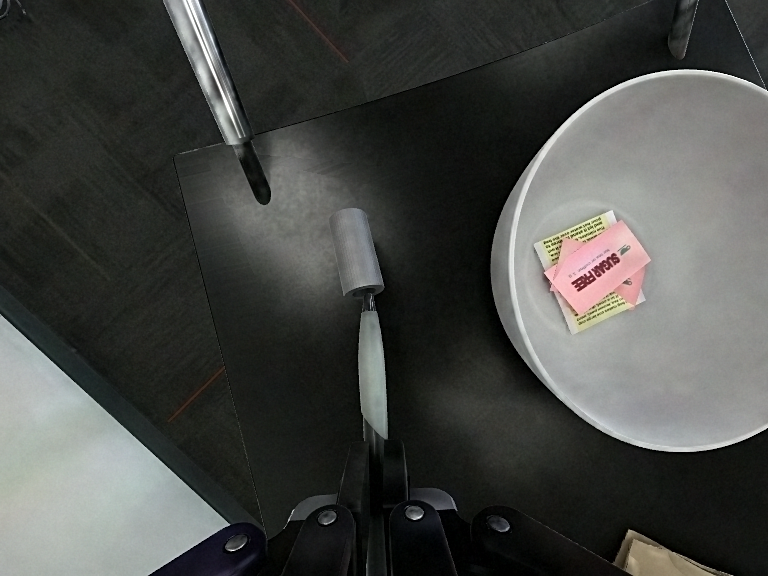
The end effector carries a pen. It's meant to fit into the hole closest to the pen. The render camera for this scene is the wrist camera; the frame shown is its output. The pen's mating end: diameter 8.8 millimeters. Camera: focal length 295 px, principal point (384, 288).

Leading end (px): (368, 294)
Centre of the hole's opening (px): (364, 292)
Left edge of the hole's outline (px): (352, 295)
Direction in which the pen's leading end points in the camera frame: [-0.06, -0.95, 0.30]
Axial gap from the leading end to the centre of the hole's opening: 1.3 mm
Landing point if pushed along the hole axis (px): (367, 291)
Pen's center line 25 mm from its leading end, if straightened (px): (381, 350)
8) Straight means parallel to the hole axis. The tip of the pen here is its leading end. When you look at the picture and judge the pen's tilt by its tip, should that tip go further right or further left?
The tip should go further left.
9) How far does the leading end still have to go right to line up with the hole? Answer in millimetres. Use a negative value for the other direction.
-1.5
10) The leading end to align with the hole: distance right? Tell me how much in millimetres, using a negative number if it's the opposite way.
-1.5
